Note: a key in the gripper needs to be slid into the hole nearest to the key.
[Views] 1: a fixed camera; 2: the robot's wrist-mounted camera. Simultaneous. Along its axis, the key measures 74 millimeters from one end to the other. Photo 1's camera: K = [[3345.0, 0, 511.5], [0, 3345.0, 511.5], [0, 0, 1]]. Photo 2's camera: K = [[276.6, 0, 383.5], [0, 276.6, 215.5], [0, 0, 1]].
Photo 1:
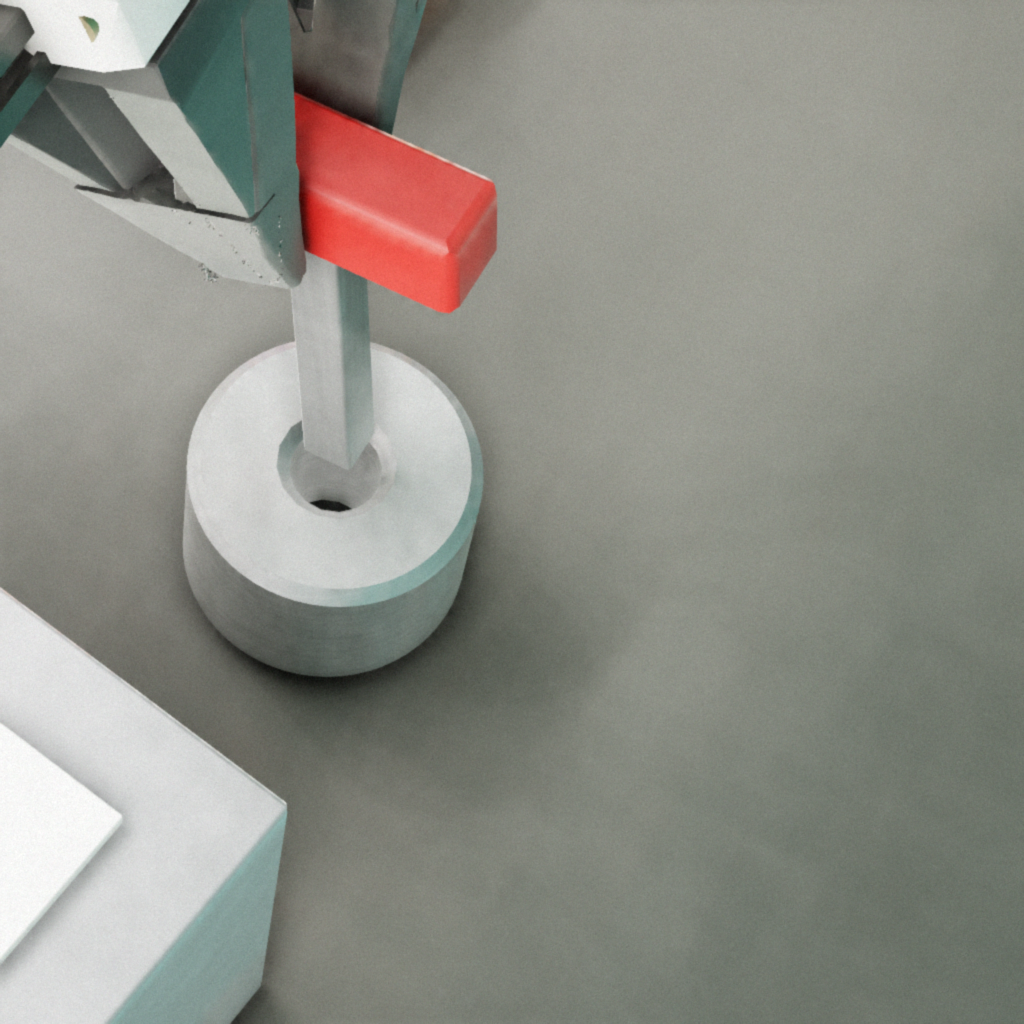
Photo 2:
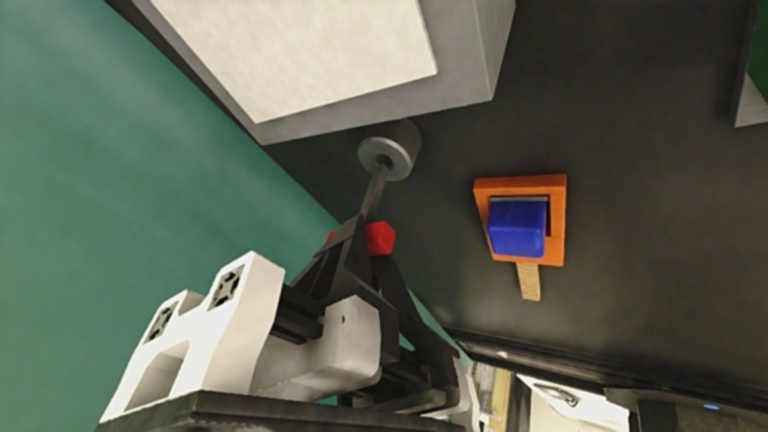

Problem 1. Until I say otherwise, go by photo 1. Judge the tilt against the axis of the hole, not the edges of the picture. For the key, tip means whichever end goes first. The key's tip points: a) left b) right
b

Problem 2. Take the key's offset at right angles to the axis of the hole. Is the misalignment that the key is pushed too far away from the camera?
Yes

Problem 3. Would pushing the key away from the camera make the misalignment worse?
Yes

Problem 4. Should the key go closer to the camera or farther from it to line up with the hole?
Closer

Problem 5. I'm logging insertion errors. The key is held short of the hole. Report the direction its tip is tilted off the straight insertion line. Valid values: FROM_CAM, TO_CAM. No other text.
TO_CAM

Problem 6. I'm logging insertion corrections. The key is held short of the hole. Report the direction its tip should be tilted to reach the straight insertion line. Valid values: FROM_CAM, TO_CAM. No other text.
FROM_CAM

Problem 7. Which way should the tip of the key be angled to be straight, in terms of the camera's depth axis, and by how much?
Away from the camera, 5°
